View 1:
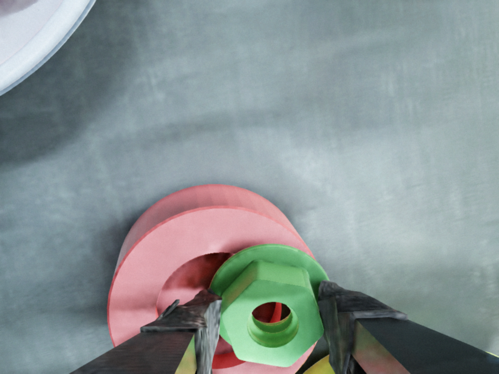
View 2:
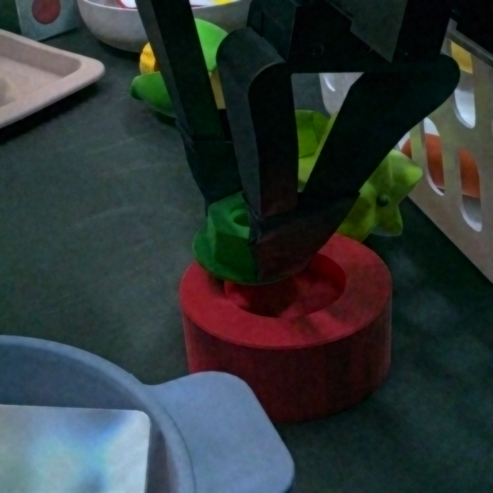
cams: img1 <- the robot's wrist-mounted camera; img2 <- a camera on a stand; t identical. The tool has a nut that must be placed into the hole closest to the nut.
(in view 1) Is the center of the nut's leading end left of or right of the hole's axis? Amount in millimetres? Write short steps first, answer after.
Leading end at (270, 299), hole at (219, 312)
Gap along the axis ≈ 4.6 mm
Pushed straight in, it lands at (267, 292)
Its miss has a component of 51.4 px right
Scale that way ≈ 3.53 px/mm
Offset = 51.4 / 3.53 = 14.6 mm
Answer: 14.6 mm right
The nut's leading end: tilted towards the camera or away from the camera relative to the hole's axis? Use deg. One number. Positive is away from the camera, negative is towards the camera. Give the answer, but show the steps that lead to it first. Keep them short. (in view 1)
If it were straight, the nut would be seen about 27° from end-on
It's seen about 29° from end-on
Its back end leans 29 - 27 = 2° away from the camera, so its leading end points towards the camera
Answer: -2
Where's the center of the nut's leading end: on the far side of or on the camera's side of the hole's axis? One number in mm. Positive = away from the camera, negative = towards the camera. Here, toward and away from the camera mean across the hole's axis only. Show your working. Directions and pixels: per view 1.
View 1: leading end at (270, 299), hole at (219, 312)
View 2: leading end at (249, 250), hole at (284, 281)
Let g be the gap along the axis, d the offset away from view 1's camera, and s the offset to the right in view 1
s ≈ 14.5 mm
In view 1 it looks -0.6 mm out along the axis: 0.44 g + 0.89 d - 0.09 s = -0.6
In view 2 it looks 9.8 mm out along the axis: 0.83 g + 0.35 d + 0.44 s = 9.8
Solving: g = 4.8 mm, d = -1.6 mm
Answer: -1.6
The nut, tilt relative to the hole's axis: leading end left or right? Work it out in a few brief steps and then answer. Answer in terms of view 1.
Leading end at (270, 299)
10 mm back along its center line: (272, 318)
If it were straight, that would be at (276, 315)
The difference has a component of 5.0 px left
At about 3.86 px/mm, that's 5.0 / 3.86 = 1.3 mm
Its back end leans asin(1.3 / 10) = 7° that way, so its leading end points right
Answer: right
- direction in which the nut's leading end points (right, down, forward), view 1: [-0.02, -0.30, 0.95]
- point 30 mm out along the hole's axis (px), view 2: (280, 191)
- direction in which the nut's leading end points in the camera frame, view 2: [-0.05, 0.80, 0.59]
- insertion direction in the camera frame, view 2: [0.07, 0.85, 0.53]
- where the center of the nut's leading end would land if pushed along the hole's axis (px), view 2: (250, 263)
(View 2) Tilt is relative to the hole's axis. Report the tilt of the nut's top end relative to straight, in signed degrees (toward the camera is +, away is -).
+5°
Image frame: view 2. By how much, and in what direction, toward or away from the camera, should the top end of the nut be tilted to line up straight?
5° away from the camera
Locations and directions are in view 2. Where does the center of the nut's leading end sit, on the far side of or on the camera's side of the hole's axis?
far side
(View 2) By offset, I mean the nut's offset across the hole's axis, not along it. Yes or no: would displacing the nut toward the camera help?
Yes
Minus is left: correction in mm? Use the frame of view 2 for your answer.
9.9 mm
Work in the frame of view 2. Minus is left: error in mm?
-9.9 mm
